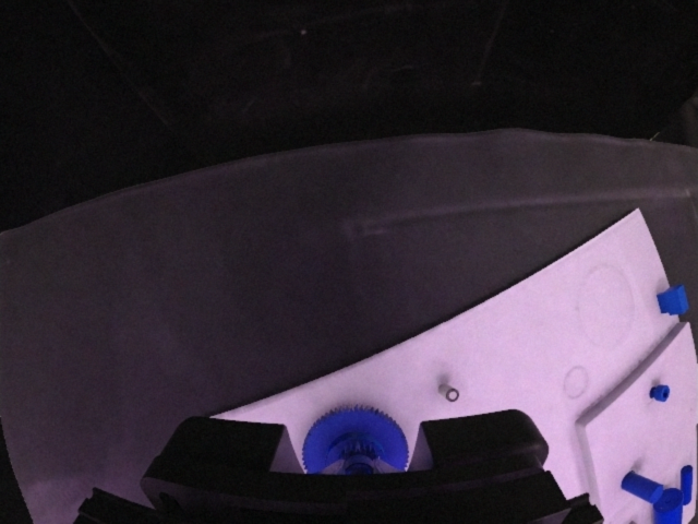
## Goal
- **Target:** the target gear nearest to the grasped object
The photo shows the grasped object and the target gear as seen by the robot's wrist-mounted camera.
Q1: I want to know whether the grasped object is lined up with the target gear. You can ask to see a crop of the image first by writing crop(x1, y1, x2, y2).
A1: crop(290, 410, 400, 520)
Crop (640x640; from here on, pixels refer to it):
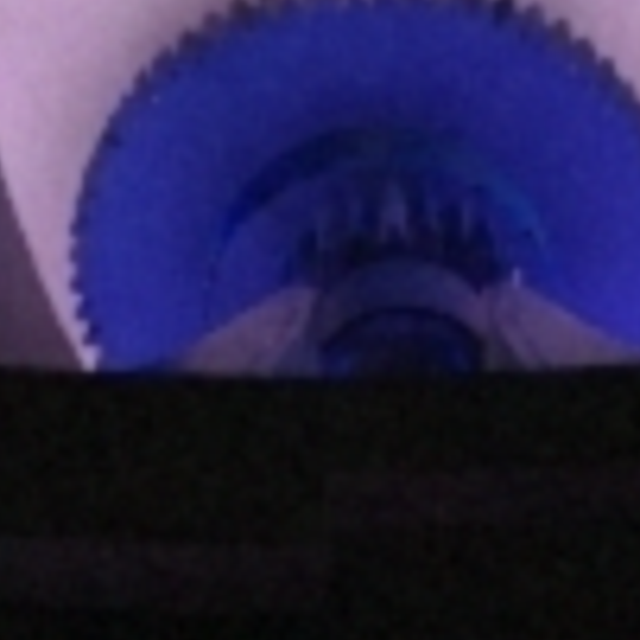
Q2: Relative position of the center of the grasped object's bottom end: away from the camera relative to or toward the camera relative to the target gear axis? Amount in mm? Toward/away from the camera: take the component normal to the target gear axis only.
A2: Toward, 4 mm
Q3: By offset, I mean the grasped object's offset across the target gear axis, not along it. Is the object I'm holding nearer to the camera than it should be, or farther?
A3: It's nearer than it should be.
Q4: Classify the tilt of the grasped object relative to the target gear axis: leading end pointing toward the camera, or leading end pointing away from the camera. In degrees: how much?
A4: Toward, 1°
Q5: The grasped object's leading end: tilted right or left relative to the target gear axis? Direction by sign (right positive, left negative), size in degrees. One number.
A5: -1
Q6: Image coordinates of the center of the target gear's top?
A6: x=380, y=318
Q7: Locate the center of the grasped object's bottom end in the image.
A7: x=398, y=288
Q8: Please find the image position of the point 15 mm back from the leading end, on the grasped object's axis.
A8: x=402, y=357
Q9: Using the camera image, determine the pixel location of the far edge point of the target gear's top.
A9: x=381, y=466
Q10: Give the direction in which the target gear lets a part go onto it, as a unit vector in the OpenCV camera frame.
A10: [0.02, 0.20, 0.98]
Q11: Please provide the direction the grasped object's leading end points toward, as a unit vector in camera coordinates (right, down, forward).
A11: [0.01, 0.18, 0.98]
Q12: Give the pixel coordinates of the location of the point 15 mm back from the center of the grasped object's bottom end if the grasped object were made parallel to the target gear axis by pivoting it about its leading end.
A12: x=399, y=354
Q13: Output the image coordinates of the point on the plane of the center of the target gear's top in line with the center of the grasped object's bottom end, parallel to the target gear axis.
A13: x=398, y=281
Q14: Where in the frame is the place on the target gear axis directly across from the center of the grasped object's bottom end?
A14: x=380, y=325
